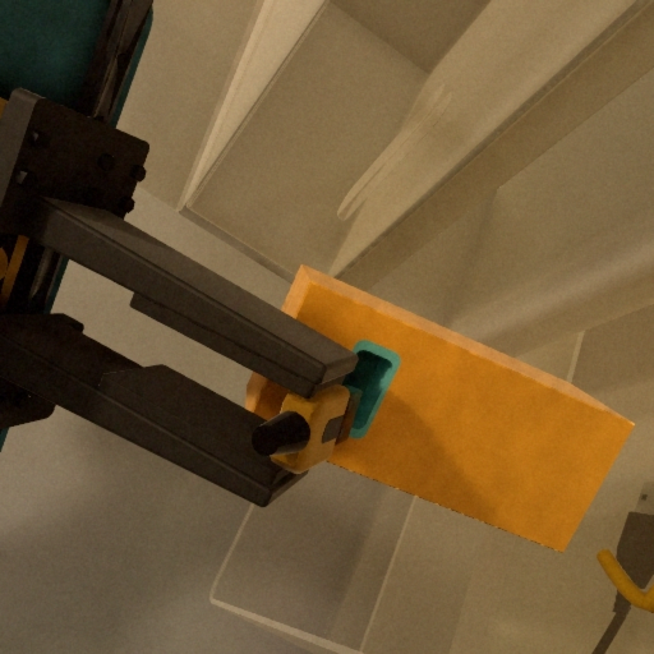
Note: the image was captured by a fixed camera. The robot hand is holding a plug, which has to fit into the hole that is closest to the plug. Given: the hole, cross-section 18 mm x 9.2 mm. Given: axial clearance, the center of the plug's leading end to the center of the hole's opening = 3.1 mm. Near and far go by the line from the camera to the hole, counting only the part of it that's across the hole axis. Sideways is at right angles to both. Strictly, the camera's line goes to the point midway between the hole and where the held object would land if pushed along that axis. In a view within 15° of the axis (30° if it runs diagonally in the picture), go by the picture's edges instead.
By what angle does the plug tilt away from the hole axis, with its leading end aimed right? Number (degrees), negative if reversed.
21

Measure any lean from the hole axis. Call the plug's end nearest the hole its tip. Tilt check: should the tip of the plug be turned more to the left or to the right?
left

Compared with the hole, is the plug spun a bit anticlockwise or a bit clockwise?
anticlockwise

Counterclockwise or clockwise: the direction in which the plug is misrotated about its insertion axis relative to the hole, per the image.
counterclockwise

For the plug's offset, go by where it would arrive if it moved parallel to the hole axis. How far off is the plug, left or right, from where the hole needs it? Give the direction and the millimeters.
4.9 mm left

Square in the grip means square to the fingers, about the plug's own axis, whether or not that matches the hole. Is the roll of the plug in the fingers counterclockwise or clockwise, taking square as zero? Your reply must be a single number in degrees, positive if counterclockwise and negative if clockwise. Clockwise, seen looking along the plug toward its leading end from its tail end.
7

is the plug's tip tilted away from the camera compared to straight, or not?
yes

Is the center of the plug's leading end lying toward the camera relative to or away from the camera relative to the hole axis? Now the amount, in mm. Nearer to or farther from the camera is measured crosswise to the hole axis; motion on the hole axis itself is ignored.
away, 2.3 mm

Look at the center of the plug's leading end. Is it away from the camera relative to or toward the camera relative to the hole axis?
away
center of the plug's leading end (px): (346, 412)
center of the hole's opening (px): (360, 390)
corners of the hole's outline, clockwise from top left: (359, 347), (395, 362), (362, 431), (326, 417)
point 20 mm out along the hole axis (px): (375, 421)
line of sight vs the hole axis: 20 degrees
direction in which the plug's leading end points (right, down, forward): [0.38, 0.00, 0.93]
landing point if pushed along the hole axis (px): (344, 407)
